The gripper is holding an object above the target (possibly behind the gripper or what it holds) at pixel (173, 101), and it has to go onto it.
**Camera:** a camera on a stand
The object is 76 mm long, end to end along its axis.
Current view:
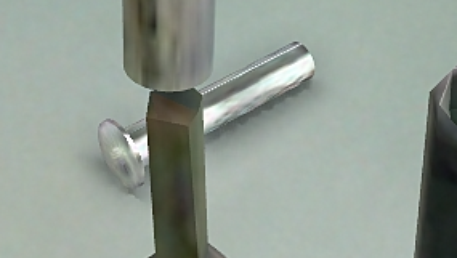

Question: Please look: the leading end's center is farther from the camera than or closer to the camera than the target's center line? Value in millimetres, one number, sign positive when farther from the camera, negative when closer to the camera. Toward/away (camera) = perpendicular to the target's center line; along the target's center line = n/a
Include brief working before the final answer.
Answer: Leading end at (168, 64), target at (173, 101)
Gap along the axis ≈ 7.4 mm
Pushed straight on, it lands at (172, 104)
Its miss has a component of 2.6 px closer to the camera
Scale that way ≈ 4.97 px/mm
Offset = 2.6 / 4.97 = 0.5 mm
Final answer: -0.5
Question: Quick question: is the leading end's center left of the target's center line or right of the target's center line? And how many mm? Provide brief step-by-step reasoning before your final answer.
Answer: Leading end at (168, 64), target at (173, 101)
Gap along the axis ≈ 7.4 mm
Pushed straight on, it lands at (172, 104)
Its miss has a component of 1.4 px left
Scale that way ≈ 7.1 px/mm
Offset = 1.4 / 7.1 = 0.2 mm
Final answer: 0.2 mm left
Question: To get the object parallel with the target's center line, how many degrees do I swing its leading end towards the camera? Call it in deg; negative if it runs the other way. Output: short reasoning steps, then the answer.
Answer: If it were straight, the object would be seen about 48° from end-on
It's seen about 55° from end-on
Its tail end leans 55 - 48 = 7° farther from the camera, so its leading end points closer to the camera
Final answer: -7
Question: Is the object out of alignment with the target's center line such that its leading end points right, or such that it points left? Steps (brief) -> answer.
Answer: Leading end at (168, 64)
10 mm back along its center line: (169, 1)
If it were straight, that would be at (163, 7)
The difference has a component of 7.0 px right
At about 7.61 px/mm, that's 7.0 / 7.61 = 0.9 mm
Its tail end leans asin(0.9 / 10) = 5° that way, so its leading end points left
Final answer: left
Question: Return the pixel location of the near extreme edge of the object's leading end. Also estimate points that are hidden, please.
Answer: (171, 91)
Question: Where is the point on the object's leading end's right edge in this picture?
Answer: (213, 64)
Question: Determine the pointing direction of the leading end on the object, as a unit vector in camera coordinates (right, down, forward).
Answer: [-0.03, 0.70, 0.72]
